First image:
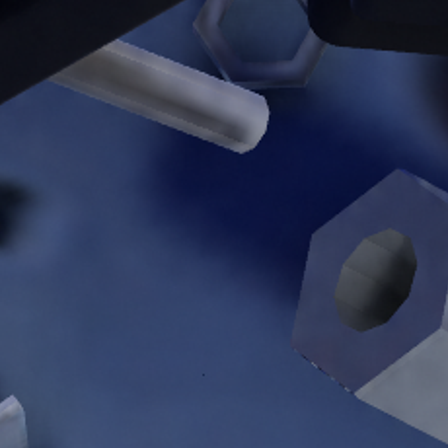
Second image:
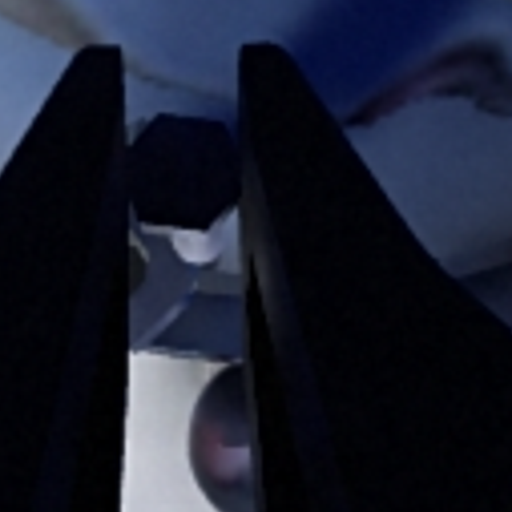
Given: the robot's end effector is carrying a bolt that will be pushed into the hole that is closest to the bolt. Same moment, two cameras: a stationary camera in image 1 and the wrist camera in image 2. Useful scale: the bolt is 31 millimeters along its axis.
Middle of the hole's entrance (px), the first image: (375, 280)
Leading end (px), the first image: (247, 123)
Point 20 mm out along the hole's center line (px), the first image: (193, 185)
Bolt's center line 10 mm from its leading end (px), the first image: (148, 85)
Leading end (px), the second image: (198, 239)
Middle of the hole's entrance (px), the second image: (107, 263)
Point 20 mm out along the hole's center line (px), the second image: (99, 247)
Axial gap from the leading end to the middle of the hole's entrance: 12.6 mm
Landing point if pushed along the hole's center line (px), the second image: (196, 250)
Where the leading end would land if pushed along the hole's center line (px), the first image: (360, 183)
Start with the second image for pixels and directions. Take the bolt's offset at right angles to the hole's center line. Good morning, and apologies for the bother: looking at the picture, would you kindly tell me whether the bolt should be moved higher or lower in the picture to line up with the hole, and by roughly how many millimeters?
Lower, by 1.3 mm
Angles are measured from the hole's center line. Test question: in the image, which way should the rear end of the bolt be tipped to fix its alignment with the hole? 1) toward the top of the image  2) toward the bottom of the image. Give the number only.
2
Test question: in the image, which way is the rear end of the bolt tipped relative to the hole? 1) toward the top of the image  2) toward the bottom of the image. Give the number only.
1
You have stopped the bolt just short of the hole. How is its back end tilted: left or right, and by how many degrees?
Left, 4°
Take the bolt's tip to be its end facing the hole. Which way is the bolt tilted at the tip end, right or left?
Right
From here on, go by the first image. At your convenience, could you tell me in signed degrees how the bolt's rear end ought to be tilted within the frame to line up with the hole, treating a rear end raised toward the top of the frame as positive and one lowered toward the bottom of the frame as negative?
+6°
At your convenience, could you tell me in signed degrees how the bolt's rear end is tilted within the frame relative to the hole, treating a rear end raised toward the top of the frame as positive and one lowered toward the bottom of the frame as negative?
-6°
